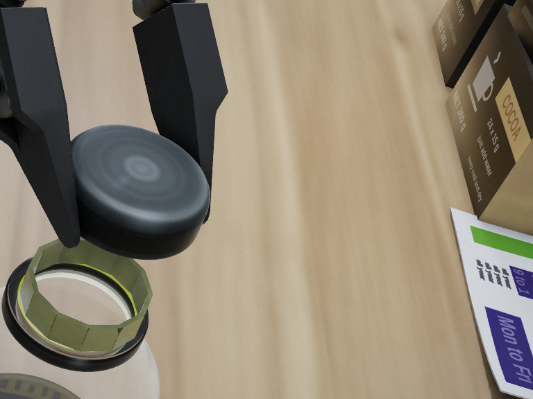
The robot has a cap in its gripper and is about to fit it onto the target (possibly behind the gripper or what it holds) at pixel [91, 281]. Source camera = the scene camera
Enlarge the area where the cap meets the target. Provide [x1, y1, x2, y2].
[0, 60, 320, 380]
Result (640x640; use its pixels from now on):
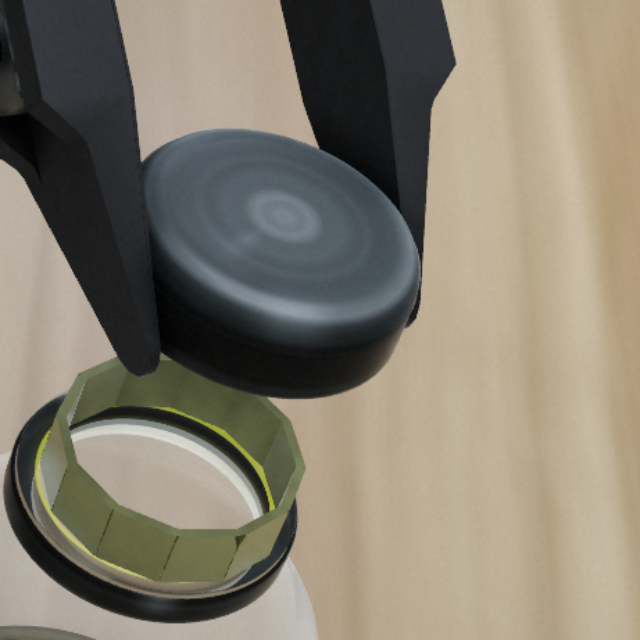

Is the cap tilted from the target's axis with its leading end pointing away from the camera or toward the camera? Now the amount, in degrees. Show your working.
If it were straight, the cap would be seen about 50° from end-on
It's seen about 51° from end-on
Its rear end leans 51 - 50 = 1° away from the camera, so its leading end points toward the camera
So: Toward, 1°

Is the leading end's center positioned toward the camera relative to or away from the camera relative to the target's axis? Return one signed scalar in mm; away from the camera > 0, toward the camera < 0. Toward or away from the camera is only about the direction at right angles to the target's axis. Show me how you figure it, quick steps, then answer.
Leading end at (252, 290), target at (182, 441)
Gap along the axis ≈ 26.3 mm
Pushed straight on, it lands at (198, 424)
Its miss has a component of 21.9 px away from the camera
Scale that way ≈ 4.97 px/mm
Offset = 21.9 / 4.97 = 4.4 mm
So: 4.4

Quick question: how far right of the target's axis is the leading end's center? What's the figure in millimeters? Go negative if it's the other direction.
1.1
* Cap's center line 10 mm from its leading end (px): (275, 235)
